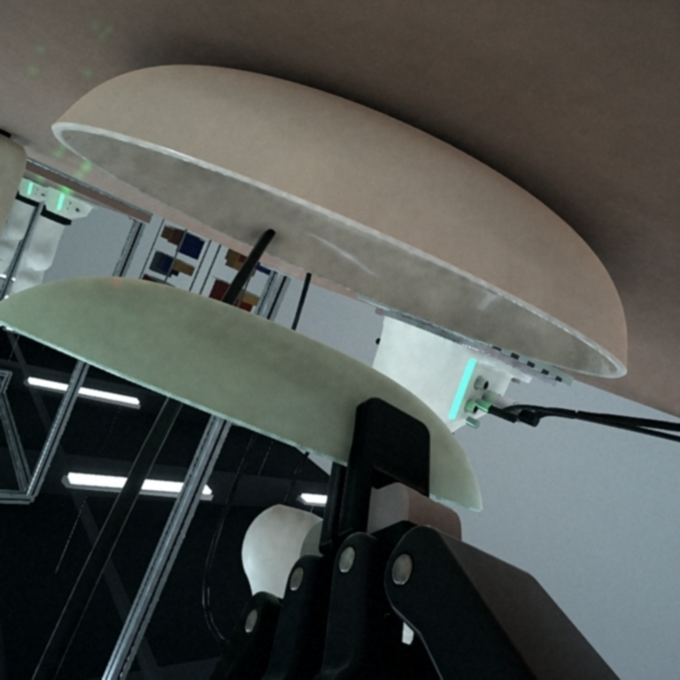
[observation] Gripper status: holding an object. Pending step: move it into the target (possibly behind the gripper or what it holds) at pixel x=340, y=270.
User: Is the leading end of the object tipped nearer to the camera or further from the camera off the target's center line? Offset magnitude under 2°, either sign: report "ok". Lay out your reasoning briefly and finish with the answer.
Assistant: Leading end at x=276, y=346
30 mm back along its center line: x=249, y=412
If it were straight, that would be at x=250, y=410
The difference has a component of 3.6 px nearer to the camera
At about 0.56 px/mm, that's 3.6 / 0.56 = 6.4 mm
Its rear end leans asin(6.4 / 30) = 12° that way, so its leading end points further from the camera
So: further

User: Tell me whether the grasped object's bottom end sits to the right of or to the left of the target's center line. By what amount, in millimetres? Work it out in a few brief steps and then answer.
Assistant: Leading end at x=276, y=346, target at x=340, y=270
Gap along the axis ≈ 38.4 mm
Pushed straight in, it lands at x=311, y=264
Its miss has a component of 29.5 px to the left
Scale that way ≈ 2.51 px/mm
Offset = 29.5 / 2.51 = 11.8 mm
So: left, 11.8 mm

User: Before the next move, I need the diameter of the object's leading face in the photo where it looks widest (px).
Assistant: 325 px

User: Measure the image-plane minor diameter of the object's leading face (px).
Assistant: 38 px

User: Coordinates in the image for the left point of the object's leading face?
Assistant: x=129, y=286

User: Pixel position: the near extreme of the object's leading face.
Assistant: x=281, y=321

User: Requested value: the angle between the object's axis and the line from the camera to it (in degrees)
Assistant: 84°

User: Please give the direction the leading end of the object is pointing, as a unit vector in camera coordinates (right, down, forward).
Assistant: [0.37, -0.91, 0.17]

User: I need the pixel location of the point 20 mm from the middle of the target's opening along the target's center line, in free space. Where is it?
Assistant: x=320, y=320

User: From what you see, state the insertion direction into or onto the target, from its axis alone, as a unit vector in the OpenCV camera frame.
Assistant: [0.39, -0.92, -0.04]

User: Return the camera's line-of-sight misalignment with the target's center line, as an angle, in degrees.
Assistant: 85°
